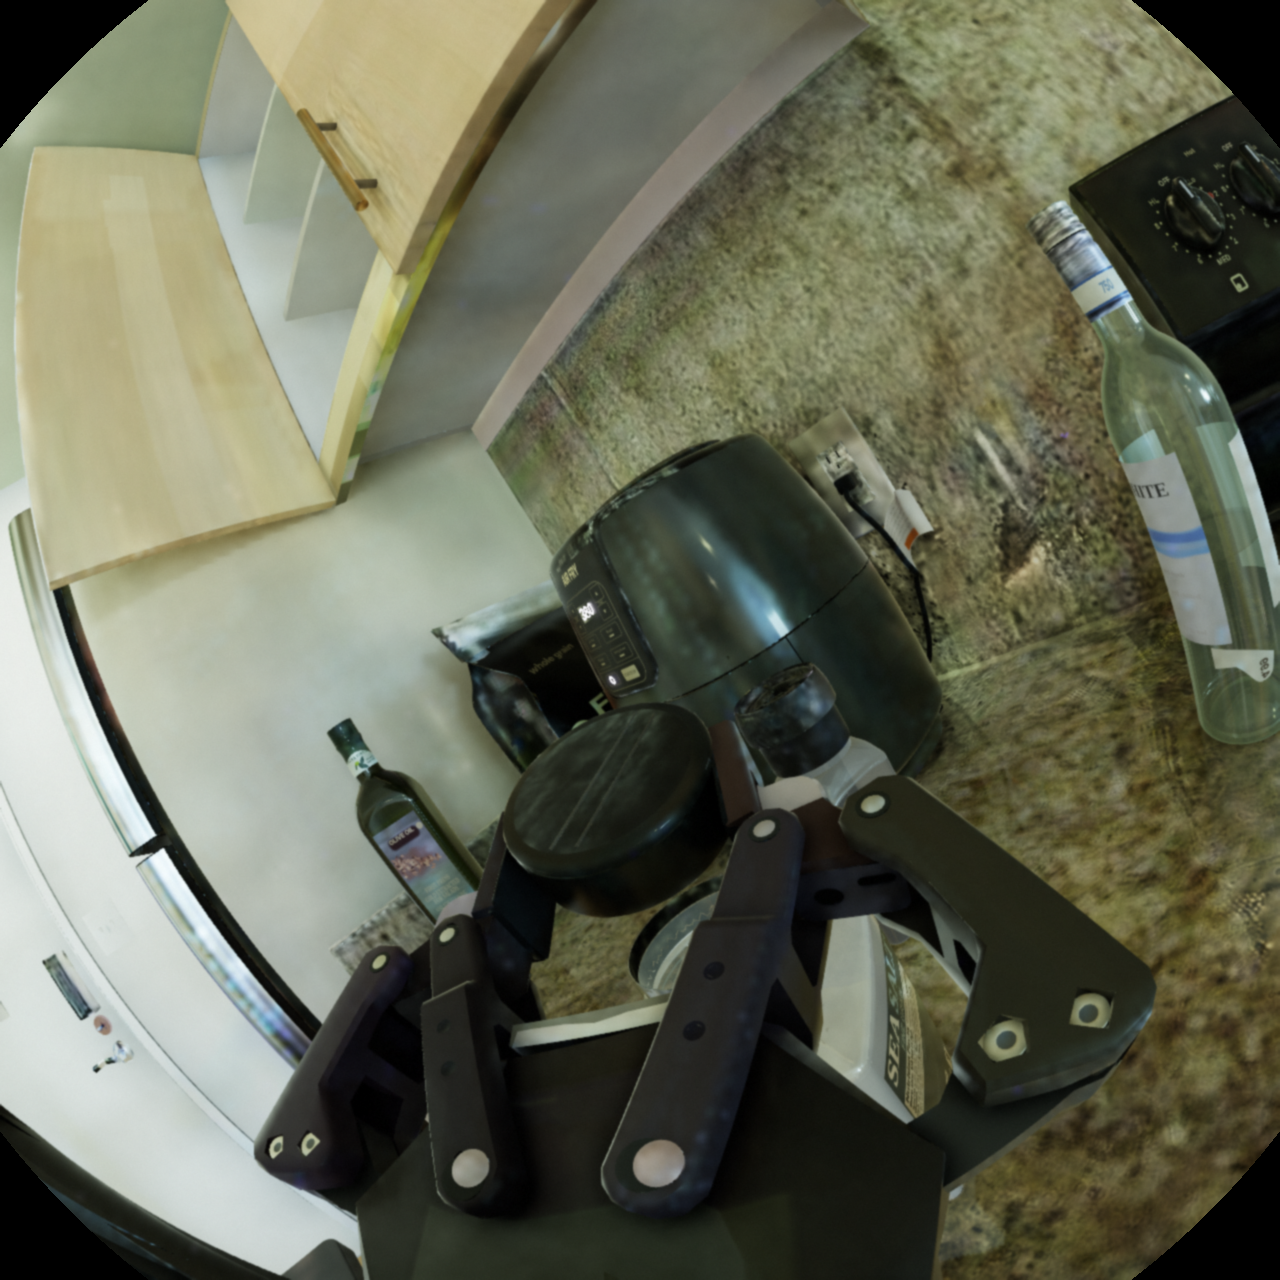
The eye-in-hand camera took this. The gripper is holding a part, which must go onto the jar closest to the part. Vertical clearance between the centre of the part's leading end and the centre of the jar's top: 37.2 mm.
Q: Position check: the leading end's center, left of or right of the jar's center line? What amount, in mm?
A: 2.4 mm right
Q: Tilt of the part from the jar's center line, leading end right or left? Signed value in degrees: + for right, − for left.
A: 0
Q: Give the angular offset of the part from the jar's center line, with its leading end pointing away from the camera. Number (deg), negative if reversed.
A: 20
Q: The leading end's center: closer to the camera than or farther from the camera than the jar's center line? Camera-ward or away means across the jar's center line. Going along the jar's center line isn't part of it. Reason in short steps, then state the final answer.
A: Leading end at (634,827), jar at (697,927)
Gap along the axis ≈ 37.2 mm
Pushed straight on, it lands at (708,927)
Its miss has a component of 6.2 px closer to the camera
Scale that way ≈ 1.86 px/mm
Offset = 6.2 / 1.86 = 3.3 mm
Final answer: Closer
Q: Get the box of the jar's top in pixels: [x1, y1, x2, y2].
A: [624, 869, 776, 993]
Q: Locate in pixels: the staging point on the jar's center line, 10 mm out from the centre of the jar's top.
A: (679,903)
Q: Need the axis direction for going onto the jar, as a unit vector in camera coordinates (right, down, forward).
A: [0.54, 0.84, 0.07]
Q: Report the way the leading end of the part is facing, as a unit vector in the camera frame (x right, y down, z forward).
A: [0.43, 0.81, 0.40]
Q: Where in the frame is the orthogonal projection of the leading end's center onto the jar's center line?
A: (624,829)
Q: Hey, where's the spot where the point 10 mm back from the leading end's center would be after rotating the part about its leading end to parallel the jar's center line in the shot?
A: (612,796)
